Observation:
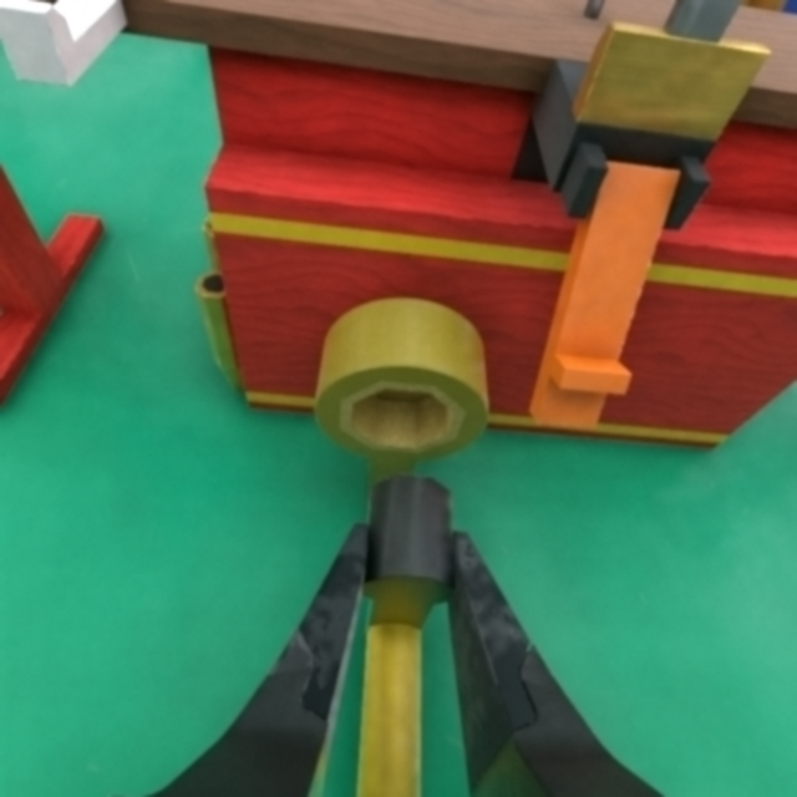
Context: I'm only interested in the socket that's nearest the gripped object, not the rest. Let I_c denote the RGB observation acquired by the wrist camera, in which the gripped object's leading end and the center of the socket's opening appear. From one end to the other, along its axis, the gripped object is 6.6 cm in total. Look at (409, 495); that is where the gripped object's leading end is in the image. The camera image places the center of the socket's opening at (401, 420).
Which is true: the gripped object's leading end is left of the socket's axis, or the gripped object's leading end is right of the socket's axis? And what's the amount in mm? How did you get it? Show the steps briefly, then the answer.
Leading end at (409, 495), socket at (401, 420)
Gap along the axis ≈ 15.3 mm
Pushed straight in, it lands at (410, 447)
Its miss has a component of 10.5 px right
Scale that way ≈ 3.51 px/mm
Offset = 10.5 / 3.51 = 3.0 mm
So: Right, 3.0 mm

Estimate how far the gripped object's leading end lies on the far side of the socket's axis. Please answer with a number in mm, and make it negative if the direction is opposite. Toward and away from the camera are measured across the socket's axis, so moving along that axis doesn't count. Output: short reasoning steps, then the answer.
Leading end at (409, 495), socket at (401, 420)
Gap along the axis ≈ 15.3 mm
Pushed straight in, it lands at (410, 447)
Its miss has a component of 26.9 px away from the camera
Scale that way ≈ 1.87 px/mm
Offset = 26.9 / 1.87 = 14.4 mm
So: 14.4

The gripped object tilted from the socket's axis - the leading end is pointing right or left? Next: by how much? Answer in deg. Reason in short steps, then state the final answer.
Leading end at (409, 495)
50 mm back along its center line: (405, 700)
If it were straight, that would be at (404, 702)
The difference has a component of 0.9 px right
At about 4.57 px/mm, that's 0.9 / 4.57 = 0.2 mm
Its back end leans asin(0.2 / 50) = 0° that way
So: 0°

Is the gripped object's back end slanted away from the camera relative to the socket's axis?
No

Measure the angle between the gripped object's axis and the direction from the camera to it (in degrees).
61°

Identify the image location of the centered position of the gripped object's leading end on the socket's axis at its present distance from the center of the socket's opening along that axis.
(399, 470)
